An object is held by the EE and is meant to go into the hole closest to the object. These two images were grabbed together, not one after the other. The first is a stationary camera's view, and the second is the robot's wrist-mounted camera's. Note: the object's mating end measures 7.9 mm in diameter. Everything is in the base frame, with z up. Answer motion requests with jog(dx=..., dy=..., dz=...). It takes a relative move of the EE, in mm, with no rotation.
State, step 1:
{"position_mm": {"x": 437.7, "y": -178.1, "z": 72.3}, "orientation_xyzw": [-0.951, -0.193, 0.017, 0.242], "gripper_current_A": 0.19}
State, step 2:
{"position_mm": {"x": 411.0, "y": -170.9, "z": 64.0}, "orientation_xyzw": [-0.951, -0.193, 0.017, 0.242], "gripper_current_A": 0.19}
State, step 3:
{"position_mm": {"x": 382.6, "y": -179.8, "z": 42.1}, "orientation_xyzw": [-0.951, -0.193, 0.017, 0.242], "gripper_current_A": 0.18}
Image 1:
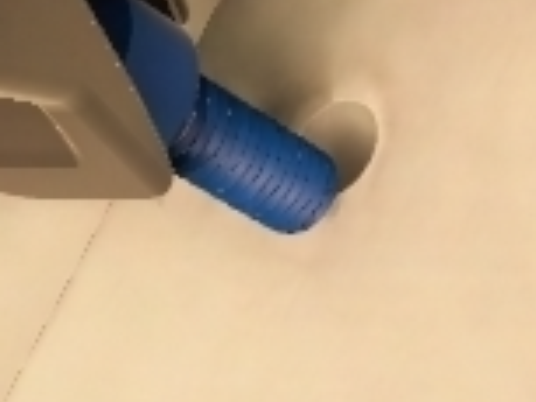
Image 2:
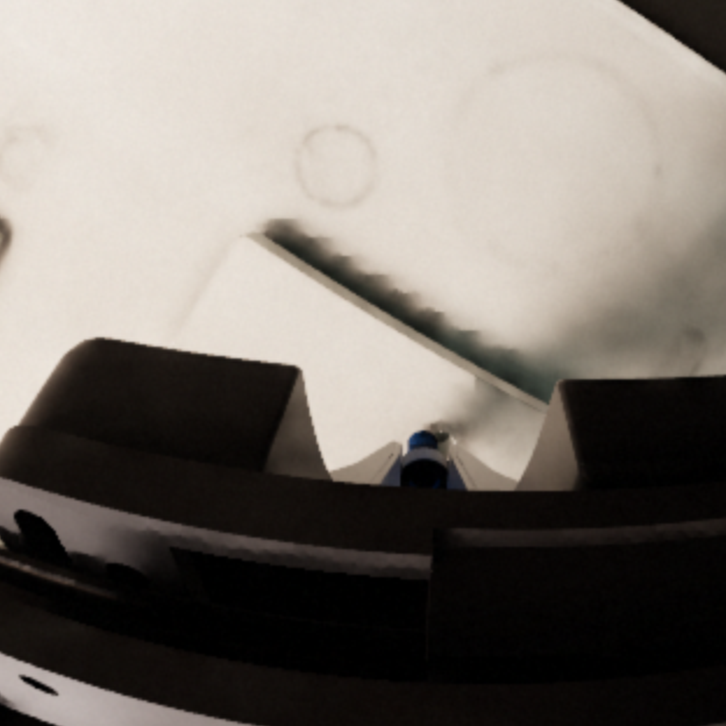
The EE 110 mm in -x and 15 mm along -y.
jog(dx=-110.0, dy=-15.0, dz=0.0)

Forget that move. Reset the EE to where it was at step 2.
jog(dx=28.4, dy=8.9, dz=21.9)
